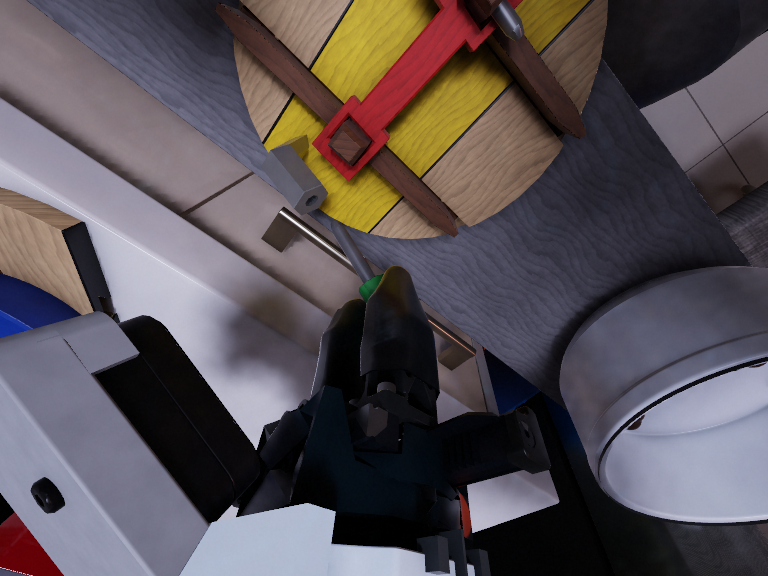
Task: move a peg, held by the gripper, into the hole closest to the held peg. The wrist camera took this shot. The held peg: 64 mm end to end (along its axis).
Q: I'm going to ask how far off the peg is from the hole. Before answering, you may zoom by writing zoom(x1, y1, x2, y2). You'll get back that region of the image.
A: zoom(280, 160, 400, 280)
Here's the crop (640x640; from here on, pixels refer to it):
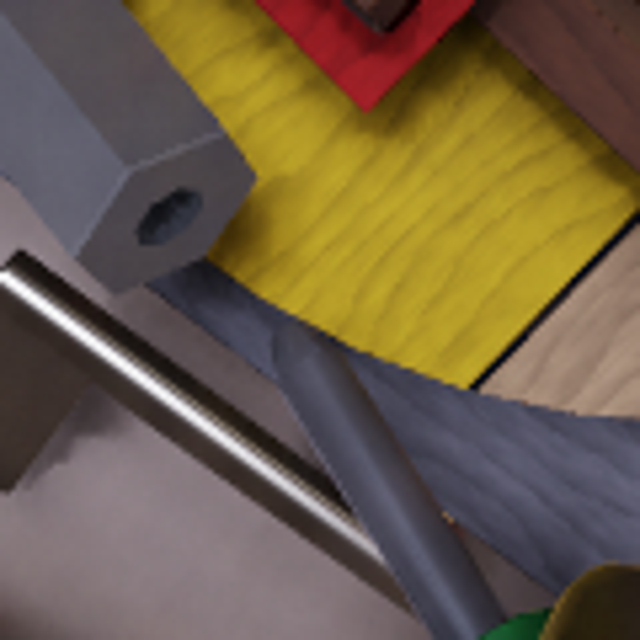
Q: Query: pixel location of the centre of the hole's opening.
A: (169, 218)
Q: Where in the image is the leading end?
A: (285, 332)
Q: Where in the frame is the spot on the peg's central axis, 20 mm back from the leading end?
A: (387, 495)
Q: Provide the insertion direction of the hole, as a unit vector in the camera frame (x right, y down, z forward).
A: [-0.62, -0.77, 0.16]
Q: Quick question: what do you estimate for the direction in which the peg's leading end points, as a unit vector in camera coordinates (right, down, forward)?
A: [-0.53, -0.83, 0.18]
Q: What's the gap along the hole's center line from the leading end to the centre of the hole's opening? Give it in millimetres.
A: 17.1 mm
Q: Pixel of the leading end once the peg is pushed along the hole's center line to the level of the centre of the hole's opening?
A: (184, 207)
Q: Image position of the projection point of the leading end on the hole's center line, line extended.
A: (270, 343)
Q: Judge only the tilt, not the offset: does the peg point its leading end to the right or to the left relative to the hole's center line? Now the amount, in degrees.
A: 6° right
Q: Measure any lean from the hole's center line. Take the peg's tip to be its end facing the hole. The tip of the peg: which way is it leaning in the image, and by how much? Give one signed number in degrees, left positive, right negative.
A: -6°
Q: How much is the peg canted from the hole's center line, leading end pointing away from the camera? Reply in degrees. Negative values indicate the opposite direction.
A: 1
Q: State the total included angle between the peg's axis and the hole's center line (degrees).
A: 7
